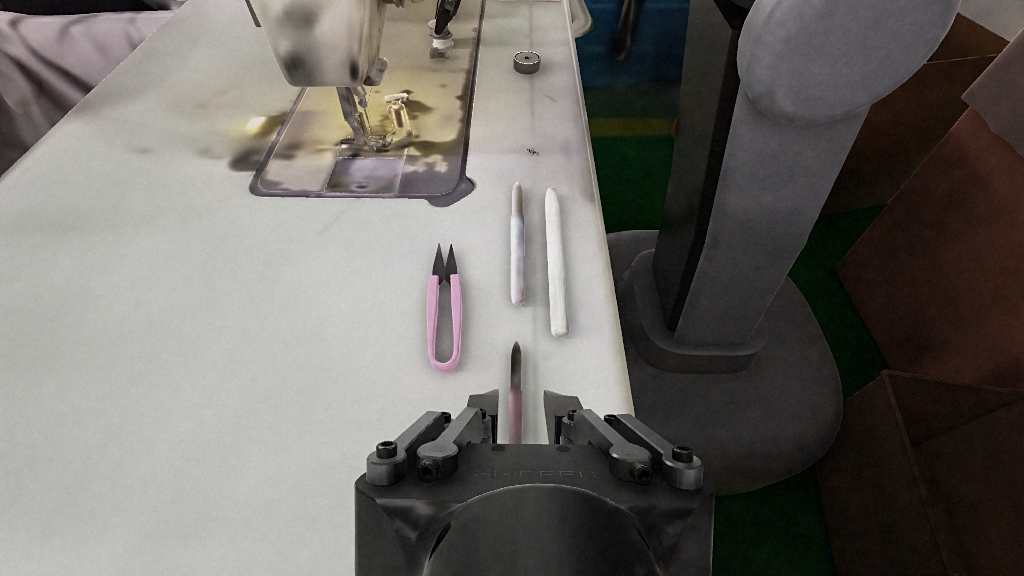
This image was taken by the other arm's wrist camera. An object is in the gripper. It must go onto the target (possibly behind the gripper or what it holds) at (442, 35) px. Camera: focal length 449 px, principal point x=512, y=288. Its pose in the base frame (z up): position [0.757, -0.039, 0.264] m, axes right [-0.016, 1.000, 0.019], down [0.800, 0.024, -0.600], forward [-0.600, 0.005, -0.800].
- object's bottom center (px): x=439, y=33
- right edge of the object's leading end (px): x=449, y=32
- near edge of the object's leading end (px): x=439, y=38
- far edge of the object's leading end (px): x=438, y=28
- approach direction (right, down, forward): [-0.02, 0.60, 0.80]
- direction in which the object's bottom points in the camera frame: [0.01, 0.58, 0.82]
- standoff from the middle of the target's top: 2 mm
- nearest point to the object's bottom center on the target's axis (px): x=442, y=33
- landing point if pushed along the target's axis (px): x=439, y=34
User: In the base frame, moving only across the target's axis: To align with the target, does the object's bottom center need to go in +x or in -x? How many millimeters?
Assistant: Hard to tell from this view: probably between 4 mm -x and 8 mm +x. I'd look again from closer, or from another side.
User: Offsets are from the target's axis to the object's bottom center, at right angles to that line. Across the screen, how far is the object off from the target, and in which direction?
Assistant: 3 mm to the left
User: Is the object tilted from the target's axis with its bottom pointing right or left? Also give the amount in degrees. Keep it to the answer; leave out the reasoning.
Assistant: right, 2 degrees
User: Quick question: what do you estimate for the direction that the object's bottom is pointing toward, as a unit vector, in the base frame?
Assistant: [-0.03, 0.03, -1.00]
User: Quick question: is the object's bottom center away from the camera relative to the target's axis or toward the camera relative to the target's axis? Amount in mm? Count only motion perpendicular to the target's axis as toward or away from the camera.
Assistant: Can't tell exactly from this view: probably between 5 mm toward and 6 mm away. I'd look again from closer, or from another side.
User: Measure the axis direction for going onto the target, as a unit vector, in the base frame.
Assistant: [0.00, 0.00, -1.00]
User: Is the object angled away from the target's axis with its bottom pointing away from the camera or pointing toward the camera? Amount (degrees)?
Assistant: away, 1 degree
